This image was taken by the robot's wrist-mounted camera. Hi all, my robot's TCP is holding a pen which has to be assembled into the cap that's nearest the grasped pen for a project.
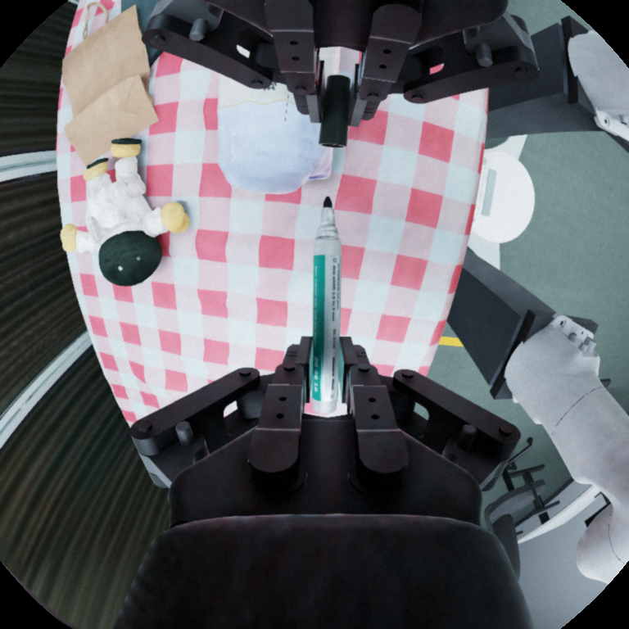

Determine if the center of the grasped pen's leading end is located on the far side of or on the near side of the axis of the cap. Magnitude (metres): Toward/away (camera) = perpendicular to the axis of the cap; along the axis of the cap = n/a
Hard to tell from this view: probably between 0.0080 m to the near side and 0.0140 m to the far side. I'd look again from closer, or from another side.

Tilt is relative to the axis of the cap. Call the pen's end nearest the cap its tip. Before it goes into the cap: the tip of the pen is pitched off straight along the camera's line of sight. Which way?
Away from the lens

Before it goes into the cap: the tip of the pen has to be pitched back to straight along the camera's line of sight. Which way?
Toward the lens

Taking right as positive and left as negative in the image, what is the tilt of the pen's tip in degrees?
-5°

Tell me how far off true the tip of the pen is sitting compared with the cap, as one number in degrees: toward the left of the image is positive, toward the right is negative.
5°
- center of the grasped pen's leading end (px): (327,196)
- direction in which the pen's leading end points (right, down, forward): [0.01, -0.99, -0.10]
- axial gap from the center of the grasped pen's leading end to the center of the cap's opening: 0.0307 m
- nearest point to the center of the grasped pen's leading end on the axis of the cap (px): (327,196)
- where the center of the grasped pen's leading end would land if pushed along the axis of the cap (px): (332,145)
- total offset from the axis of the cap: 0.0018 m
